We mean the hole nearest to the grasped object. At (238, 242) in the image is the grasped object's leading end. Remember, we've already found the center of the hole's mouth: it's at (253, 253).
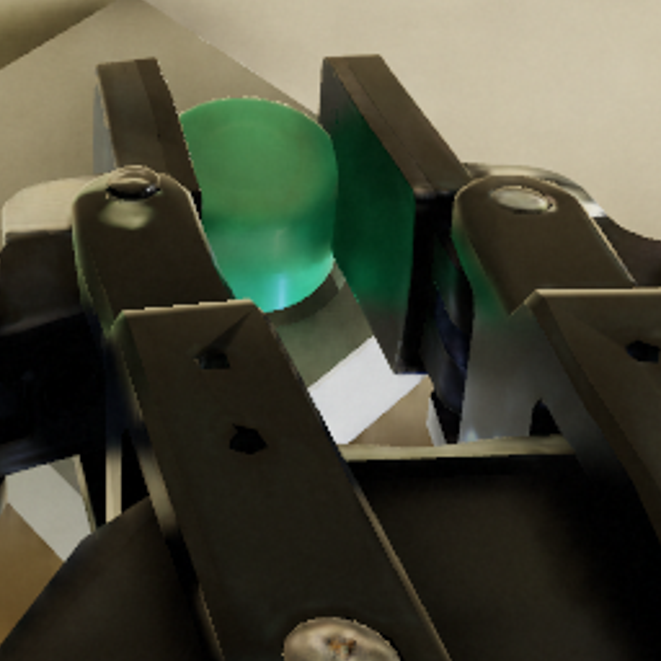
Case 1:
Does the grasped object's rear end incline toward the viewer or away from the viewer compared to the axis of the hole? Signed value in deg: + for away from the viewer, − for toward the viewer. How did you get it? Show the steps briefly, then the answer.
If it were straight, the grasped object would be seen about 41° from end-on
It's seen about 42° from end-on
Its rear end leans 42 - 41 = 1° away from the viewer, so its leading end points toward the viewer
=> 1
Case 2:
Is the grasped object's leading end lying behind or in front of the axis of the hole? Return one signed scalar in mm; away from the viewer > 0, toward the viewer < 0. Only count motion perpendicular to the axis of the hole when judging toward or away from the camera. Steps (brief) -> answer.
Leading end at (238, 242), hole at (253, 253)
Gap along the axis ≈ 6.9 mm
Pushed straight in, it lands at (236, 278)
Its miss has a component of 25.8 px toward the viewer
Scale that way ≈ 5.95 px/mm
Offset = 25.8 / 5.95 = 4.3 mm
=> -4.3
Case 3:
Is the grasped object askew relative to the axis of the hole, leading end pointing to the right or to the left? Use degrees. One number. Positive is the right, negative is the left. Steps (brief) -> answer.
Leading end at (238, 242)
10 mm back along its center line: (242, 186)
If it were straight, that would be at (242, 187)
The difference has a component of 0.1 px to the left
At about 8.5 px/mm, that's 0.1 / 8.5 = 0.0 mm
Its rear end leans asin(0.0 / 10) = 0° that way
=> 0
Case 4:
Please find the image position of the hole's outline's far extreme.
(258, 186)
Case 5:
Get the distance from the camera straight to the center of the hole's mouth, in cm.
18.5 cm
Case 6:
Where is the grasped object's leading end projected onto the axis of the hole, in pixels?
(256, 218)
